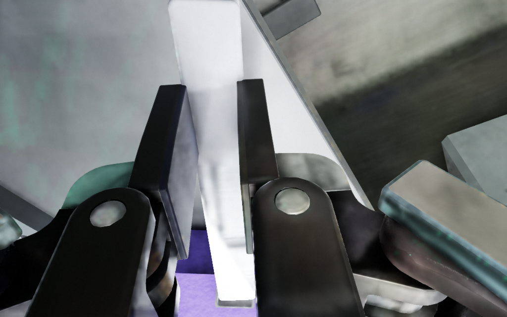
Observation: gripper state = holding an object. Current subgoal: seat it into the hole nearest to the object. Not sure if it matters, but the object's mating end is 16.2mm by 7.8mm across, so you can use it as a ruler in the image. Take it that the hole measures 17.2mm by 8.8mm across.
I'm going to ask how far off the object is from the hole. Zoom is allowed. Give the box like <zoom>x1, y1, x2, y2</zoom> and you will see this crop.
<zoom>170, 167, 320, 317</zoom>
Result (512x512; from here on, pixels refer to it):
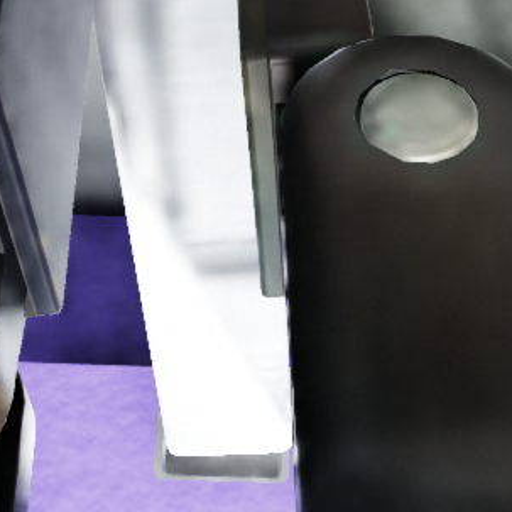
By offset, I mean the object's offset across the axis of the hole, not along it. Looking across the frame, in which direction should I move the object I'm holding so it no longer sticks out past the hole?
To the left.
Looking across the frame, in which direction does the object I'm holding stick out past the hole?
To the right.
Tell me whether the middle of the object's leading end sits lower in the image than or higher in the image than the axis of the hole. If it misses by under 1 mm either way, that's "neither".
lower
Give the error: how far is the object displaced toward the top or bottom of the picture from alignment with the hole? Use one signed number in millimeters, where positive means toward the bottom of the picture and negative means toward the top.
+1.9 mm
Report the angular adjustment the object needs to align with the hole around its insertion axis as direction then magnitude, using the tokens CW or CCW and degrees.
CW 5
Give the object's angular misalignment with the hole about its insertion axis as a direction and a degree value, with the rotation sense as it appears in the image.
anticlockwise 5 deg
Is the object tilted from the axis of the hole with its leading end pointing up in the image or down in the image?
down
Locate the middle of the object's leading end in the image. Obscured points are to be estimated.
(232, 430)
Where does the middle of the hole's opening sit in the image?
(222, 444)
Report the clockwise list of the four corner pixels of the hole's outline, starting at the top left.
(165, 410), (282, 414), (281, 478), (160, 475)
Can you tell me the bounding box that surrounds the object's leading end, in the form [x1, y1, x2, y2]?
[173, 399, 293, 463]
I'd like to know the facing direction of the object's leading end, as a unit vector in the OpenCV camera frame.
[0.03, 0.78, 0.63]
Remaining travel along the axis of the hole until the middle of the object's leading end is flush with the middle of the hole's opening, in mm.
Can't tell exactly when looking along the axis: roughly 4 to 23 mm. A side view would settle it.
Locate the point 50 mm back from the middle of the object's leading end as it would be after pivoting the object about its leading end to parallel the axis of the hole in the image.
(240, 309)
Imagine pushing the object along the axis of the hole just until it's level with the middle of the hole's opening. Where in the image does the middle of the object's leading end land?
(230, 458)
